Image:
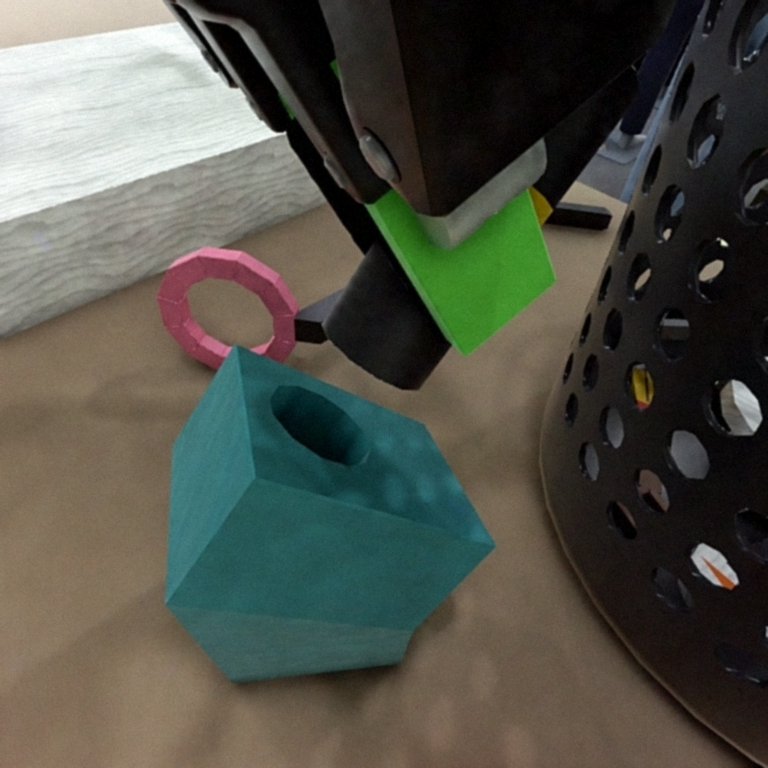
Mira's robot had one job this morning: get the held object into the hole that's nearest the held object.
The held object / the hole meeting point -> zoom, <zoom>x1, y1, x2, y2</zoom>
<zoom>170, 220, 470, 520</zoom>
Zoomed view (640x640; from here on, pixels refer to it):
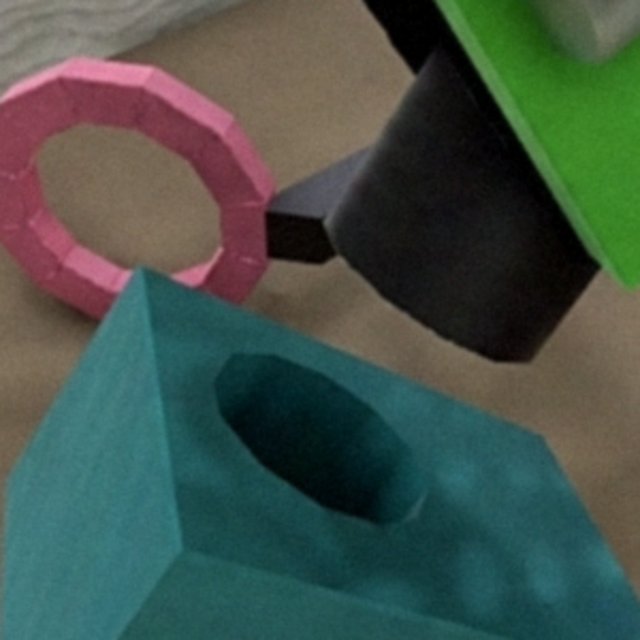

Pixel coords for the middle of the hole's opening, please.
(323, 433)

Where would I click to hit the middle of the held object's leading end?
(430, 287)

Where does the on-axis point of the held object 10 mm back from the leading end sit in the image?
(483, 211)

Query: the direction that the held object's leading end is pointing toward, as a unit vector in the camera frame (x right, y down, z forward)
[-0.56, 0.77, 0.30]

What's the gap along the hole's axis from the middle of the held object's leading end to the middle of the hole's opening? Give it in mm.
19.3 mm

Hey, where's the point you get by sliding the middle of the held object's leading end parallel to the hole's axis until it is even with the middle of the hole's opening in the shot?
(334, 420)

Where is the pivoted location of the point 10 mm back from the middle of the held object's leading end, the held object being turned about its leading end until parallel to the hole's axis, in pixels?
(484, 213)

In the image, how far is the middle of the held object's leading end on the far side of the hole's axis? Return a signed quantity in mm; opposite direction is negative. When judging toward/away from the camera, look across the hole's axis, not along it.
+4.3

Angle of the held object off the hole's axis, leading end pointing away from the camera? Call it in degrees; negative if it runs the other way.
-1

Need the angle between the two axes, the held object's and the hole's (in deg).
2°
